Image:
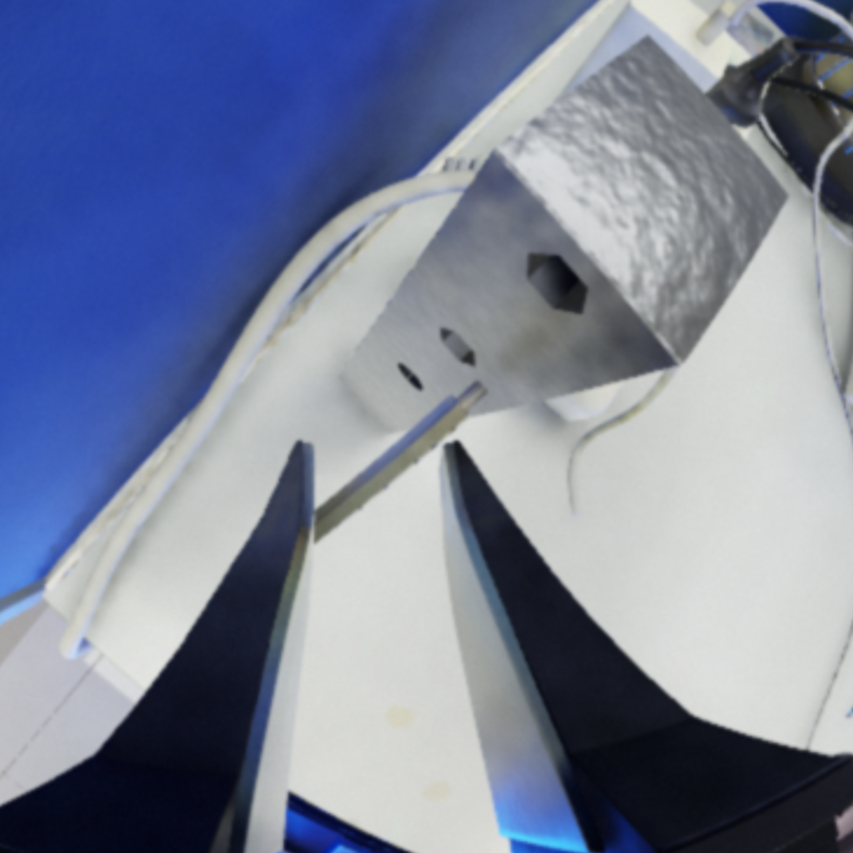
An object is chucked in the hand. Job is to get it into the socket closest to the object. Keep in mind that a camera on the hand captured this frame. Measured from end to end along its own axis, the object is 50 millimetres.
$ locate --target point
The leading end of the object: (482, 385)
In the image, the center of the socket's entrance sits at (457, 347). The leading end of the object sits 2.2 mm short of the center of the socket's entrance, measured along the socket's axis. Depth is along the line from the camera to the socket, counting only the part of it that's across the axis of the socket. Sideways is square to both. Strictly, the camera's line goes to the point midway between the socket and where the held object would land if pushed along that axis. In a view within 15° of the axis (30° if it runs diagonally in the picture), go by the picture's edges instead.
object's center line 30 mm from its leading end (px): (354, 497)
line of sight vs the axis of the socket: 70 deg
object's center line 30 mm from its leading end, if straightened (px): (353, 507)
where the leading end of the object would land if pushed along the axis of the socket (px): (491, 377)
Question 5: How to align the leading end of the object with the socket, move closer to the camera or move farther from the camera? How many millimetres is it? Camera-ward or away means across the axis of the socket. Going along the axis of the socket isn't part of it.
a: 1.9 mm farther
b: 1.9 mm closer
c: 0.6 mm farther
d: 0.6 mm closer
a
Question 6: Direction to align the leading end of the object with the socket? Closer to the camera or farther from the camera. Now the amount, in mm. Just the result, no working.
farther, 1.9 mm
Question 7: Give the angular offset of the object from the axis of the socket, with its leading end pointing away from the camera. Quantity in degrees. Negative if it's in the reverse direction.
-18
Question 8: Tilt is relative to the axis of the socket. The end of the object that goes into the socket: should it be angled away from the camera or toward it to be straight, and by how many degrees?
Away from the camera, 18°
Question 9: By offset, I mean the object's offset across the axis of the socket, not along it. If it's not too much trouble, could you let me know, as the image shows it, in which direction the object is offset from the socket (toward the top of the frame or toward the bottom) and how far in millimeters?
Toward the bottom of the frame, 8.0 mm
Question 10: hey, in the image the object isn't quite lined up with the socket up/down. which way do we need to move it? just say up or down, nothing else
up
